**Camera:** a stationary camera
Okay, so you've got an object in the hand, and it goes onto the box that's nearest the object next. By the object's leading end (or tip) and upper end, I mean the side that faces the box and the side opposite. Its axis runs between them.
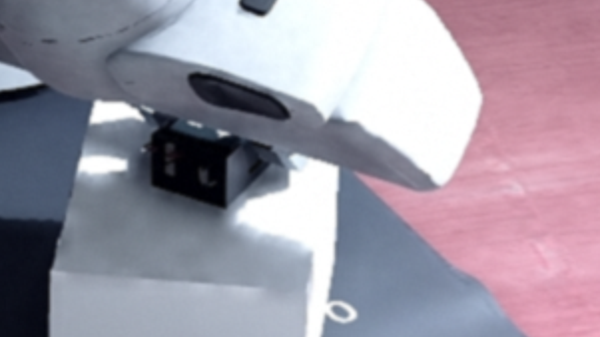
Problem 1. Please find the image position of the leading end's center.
(228, 158)
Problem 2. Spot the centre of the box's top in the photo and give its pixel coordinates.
(198, 189)
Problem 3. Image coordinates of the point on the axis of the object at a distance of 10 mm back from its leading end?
(228, 133)
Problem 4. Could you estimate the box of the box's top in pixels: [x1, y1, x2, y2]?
[48, 91, 341, 293]
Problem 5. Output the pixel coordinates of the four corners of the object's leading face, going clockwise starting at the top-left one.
(150, 186), (230, 108), (305, 130), (226, 210)
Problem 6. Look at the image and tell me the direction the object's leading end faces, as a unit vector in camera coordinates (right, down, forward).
[0.00, 0.82, 0.57]
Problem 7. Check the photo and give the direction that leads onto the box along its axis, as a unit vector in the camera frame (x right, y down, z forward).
[0.00, 0.81, 0.58]
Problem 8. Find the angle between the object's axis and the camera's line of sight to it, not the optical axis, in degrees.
56.5
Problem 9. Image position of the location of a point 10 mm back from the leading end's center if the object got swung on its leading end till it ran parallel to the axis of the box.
(228, 133)
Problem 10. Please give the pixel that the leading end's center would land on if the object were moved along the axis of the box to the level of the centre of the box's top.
(228, 162)
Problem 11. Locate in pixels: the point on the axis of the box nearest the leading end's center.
(198, 184)
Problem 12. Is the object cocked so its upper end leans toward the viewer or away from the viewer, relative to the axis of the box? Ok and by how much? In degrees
0.9° away
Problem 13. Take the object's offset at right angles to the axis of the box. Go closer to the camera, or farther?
Closer.
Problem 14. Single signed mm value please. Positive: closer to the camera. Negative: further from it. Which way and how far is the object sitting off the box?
-16
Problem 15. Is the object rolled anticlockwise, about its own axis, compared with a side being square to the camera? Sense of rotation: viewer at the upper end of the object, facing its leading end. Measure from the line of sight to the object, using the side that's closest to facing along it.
no
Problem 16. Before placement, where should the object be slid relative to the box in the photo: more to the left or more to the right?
It should be slid more to the left.
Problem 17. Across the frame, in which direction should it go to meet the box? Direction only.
left
